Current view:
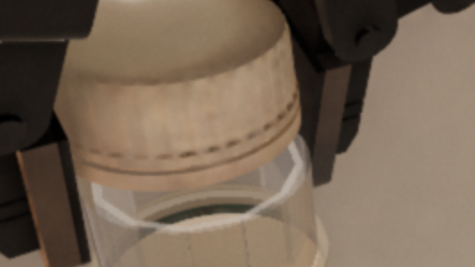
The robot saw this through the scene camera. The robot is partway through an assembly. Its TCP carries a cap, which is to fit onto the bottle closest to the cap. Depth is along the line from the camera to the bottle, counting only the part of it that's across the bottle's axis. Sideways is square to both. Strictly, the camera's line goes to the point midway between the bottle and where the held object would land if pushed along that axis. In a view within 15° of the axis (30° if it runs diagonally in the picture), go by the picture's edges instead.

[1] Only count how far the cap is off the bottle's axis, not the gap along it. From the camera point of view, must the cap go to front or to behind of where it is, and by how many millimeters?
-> To front, 4.8 mm
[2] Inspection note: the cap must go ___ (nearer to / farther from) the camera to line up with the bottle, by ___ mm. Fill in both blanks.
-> Nearer to, 4.8 mm
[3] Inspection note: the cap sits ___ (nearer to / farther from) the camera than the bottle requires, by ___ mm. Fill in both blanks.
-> Farther from, 4.8 mm
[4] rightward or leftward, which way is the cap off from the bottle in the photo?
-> leftward
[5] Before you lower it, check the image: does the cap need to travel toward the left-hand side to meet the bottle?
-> No
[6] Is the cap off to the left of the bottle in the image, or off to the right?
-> It's off to the left.
